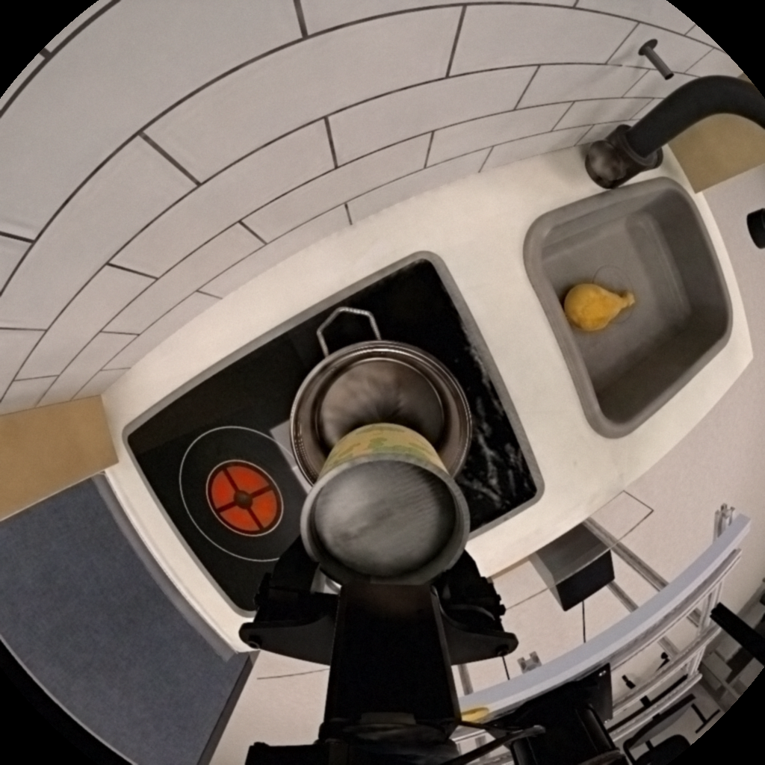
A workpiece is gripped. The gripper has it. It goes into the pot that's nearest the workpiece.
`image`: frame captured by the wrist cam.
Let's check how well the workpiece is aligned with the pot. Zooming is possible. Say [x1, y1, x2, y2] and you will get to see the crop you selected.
[180, 210, 540, 570]
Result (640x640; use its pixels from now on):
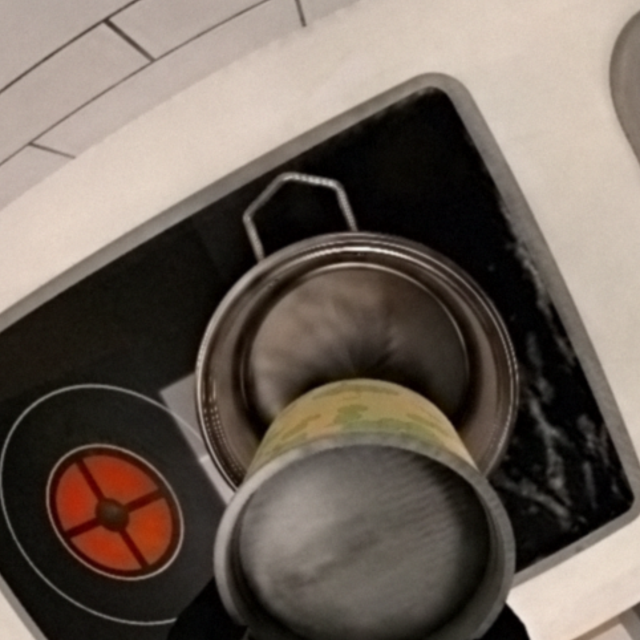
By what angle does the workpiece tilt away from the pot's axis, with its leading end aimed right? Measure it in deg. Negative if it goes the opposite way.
0
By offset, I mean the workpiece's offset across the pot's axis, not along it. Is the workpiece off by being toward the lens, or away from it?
Away from the lens, 25.3 mm.
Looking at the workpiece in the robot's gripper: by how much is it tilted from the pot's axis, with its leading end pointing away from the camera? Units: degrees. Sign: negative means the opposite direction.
1
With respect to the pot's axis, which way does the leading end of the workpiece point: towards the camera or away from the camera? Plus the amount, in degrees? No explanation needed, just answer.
1° away
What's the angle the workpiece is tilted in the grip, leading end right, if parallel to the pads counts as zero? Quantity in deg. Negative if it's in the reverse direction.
0
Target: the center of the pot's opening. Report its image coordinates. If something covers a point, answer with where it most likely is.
(357, 400)
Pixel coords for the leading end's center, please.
(361, 482)
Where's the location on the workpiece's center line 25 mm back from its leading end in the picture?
(362, 517)
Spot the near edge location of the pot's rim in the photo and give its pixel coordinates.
(354, 242)
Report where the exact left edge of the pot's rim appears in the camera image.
(203, 400)
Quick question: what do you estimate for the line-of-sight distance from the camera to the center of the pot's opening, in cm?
17.5 cm
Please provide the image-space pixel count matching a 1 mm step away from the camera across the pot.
3.2
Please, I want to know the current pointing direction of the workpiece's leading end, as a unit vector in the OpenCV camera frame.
[-0.01, -0.09, 1.00]
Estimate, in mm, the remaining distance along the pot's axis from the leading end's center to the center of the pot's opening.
Can't tell exactly from nearly end-on: roughly 0 to 17 mm. A side view would settle it.
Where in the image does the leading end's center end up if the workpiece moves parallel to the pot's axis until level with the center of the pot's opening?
(361, 478)
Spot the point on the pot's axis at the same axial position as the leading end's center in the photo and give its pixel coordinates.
(357, 403)
